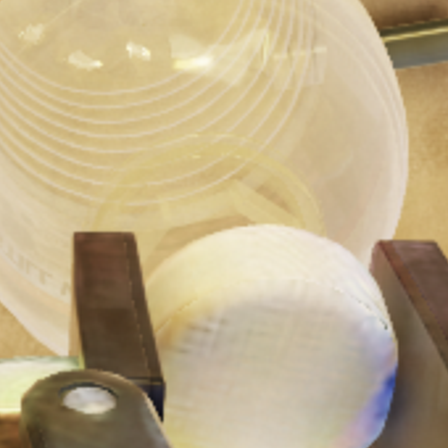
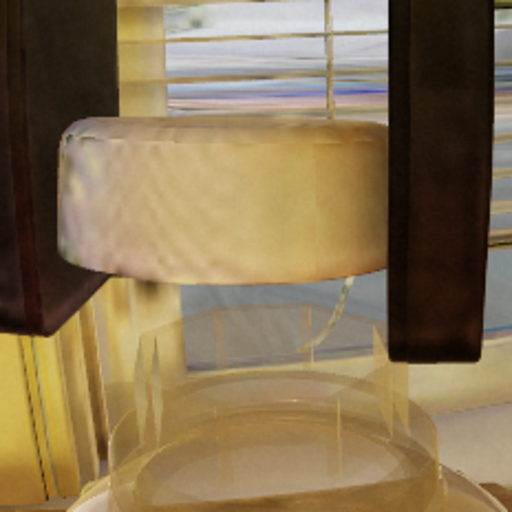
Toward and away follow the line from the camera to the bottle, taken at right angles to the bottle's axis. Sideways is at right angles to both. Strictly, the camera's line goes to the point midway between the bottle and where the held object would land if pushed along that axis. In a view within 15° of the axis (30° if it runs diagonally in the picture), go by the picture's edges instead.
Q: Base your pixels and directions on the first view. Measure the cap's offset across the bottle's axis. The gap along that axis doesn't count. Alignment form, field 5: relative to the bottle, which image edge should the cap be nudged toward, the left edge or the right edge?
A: Left edge
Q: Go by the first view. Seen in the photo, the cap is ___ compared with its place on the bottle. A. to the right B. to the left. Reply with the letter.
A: A
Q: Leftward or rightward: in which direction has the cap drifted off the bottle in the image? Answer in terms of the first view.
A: Rightward
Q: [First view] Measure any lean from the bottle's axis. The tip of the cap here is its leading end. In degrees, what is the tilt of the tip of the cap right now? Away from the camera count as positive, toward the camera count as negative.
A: -7°
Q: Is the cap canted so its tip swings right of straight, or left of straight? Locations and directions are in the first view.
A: Right
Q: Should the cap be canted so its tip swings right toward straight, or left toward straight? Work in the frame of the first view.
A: Left
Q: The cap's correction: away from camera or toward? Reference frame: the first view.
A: Toward the camera.
